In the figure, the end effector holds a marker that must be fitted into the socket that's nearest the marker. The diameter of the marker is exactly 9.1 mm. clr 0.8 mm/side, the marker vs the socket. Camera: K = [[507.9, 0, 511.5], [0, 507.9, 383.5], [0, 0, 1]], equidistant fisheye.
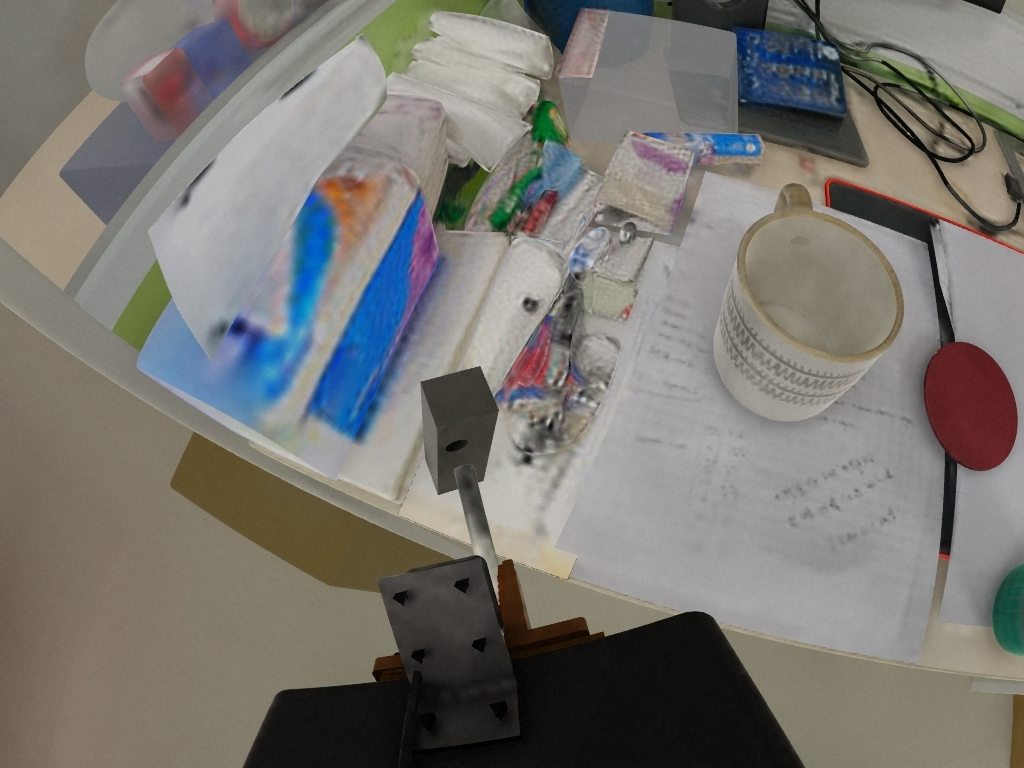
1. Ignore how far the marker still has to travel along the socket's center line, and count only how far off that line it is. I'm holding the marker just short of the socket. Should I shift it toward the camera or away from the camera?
I should shift it toward the camera.
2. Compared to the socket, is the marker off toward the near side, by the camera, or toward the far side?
Toward the far side, 2.4 mm.
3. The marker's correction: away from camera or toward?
Toward the camera.
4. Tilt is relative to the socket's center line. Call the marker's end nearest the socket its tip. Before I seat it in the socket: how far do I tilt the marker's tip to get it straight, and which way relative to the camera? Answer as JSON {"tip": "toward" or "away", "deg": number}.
{"tip": "away", "deg": 7}
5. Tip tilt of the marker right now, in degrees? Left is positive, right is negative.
-7°
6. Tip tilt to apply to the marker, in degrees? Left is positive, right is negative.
+7°
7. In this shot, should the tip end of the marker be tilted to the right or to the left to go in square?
It should be tilted to the left.
